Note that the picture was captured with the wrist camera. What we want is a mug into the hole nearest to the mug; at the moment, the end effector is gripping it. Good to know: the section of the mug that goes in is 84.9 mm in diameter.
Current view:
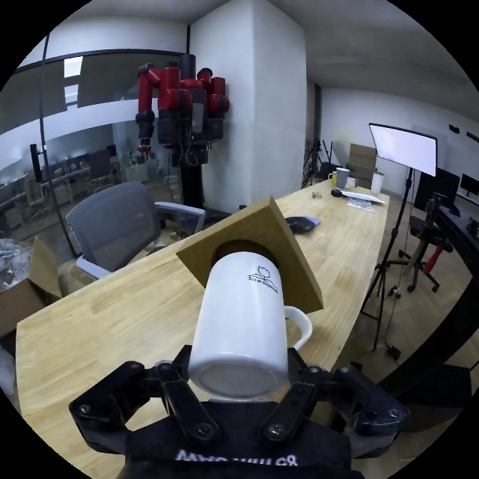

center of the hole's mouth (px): (244, 269)
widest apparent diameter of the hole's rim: 69 px
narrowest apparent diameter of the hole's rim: 52 px
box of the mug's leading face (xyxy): [209, 251, 280, 310]
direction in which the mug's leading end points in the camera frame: [0.06, -0.34, 0.94]
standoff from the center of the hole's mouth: 24.8 mm
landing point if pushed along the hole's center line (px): (248, 270)
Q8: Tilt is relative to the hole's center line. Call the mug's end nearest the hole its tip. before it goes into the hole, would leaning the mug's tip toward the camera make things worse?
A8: no
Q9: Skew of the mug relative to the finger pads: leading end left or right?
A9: right
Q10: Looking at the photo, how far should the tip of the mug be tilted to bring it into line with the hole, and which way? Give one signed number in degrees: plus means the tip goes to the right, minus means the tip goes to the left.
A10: 6.0°
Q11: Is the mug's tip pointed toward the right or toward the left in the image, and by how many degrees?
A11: Toward the left, 6.0°
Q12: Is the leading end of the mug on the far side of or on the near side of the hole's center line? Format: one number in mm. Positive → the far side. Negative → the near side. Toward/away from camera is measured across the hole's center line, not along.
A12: 0.8
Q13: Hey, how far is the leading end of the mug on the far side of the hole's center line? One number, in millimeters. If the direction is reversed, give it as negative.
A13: 0.8
